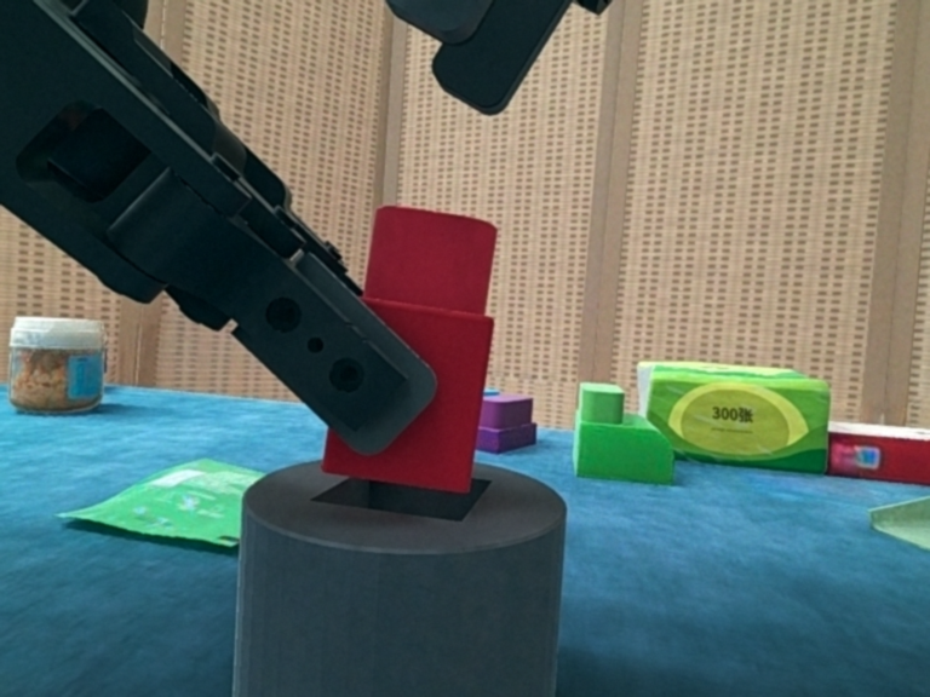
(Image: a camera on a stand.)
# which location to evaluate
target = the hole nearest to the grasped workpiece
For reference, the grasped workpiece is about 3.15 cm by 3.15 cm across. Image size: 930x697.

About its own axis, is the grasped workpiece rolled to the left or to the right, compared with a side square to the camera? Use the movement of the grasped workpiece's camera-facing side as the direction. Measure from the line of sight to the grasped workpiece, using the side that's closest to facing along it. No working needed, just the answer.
left
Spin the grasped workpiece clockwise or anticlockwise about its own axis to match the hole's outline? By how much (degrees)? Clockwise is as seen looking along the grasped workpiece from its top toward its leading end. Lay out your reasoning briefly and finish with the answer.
Across its leading end, its midline runs from (335, 457) to (467, 476)
Matched to the hole, that would run from (341, 454) to (465, 480)
So it's rolled about 14° anticlockwise
Answer: 14° clockwise
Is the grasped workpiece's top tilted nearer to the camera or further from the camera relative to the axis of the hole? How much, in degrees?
1° further
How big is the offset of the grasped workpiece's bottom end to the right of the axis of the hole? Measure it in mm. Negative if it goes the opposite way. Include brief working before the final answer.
Leading end at (401, 466), hole at (409, 489)
Gap along the axis ≈ 6.2 mm
Pushed straight in, it lands at (400, 492)
Its miss has a component of 8.6 px to the left
Scale that way ≈ 4.2 px/mm
Offset = 8.6 / 4.2 = 2.0 mm
Answer: -2.0
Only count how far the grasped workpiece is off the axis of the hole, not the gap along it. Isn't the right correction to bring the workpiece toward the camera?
No
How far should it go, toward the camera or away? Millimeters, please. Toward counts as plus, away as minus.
-2.8 mm
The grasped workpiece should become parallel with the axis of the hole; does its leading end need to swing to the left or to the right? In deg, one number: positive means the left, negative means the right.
-5
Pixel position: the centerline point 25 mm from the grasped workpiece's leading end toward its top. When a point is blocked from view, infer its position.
(417, 362)
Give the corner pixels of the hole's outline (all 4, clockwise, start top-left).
(308, 500), (370, 465), (492, 480), (461, 521)
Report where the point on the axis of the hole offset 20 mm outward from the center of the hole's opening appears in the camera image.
(413, 407)
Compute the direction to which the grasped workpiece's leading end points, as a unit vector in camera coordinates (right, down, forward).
[-0.15, 0.99, 0.01]
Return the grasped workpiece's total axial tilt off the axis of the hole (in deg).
5
